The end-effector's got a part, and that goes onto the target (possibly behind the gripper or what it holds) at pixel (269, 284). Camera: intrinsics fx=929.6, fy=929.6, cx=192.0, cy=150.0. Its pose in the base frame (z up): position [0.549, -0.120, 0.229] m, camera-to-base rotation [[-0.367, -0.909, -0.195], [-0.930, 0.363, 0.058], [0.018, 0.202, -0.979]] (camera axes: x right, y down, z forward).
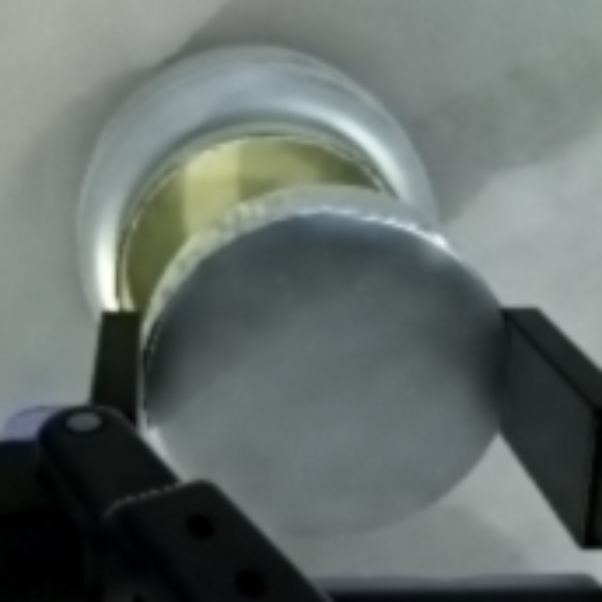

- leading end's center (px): (317, 348)
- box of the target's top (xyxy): [114, 131, 422, 425]
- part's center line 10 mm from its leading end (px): (326, 377)
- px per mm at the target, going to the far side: 5.0
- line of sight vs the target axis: 21 degrees
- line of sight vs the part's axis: 30 degrees
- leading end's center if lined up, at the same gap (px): (274, 302)
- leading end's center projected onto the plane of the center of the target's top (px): (310, 327)

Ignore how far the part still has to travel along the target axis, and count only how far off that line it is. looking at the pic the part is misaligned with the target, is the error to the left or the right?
to the right

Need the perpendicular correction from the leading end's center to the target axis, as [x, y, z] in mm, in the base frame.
[11.2, 4.2, 0.0]

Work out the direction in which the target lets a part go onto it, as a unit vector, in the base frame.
[0.00, 0.00, -1.00]

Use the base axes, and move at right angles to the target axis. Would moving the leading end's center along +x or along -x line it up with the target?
+x

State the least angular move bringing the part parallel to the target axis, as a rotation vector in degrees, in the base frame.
[2, 5, 0]

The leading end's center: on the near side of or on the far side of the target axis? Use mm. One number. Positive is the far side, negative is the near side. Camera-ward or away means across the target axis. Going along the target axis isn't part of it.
11

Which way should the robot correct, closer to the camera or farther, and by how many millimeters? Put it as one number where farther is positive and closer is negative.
-11 mm

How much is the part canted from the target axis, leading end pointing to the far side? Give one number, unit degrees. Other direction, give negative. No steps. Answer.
-5
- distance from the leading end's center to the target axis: 12 mm
